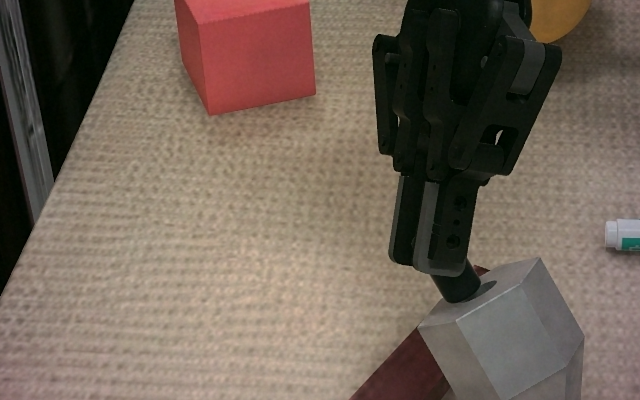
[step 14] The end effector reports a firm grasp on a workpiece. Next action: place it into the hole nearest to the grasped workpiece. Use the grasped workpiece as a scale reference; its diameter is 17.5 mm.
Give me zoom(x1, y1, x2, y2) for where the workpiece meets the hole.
zoom(440, 230, 560, 350)
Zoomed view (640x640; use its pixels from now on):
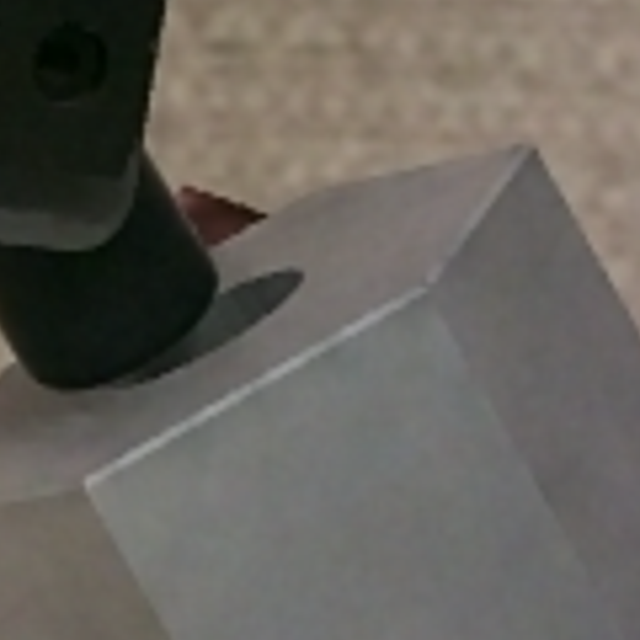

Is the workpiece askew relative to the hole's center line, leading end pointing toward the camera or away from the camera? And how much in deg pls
10.0° away

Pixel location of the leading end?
(130, 334)

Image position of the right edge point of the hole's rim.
(302, 272)

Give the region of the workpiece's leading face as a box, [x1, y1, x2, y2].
[35, 269, 225, 400]

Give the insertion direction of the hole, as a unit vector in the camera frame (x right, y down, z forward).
[0.50, 0.86, 0.11]

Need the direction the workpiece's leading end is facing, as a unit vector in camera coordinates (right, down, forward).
[0.51, 0.81, 0.27]

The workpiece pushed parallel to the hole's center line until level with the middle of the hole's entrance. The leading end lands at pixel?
(145, 360)

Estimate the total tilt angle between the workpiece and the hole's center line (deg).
10.1
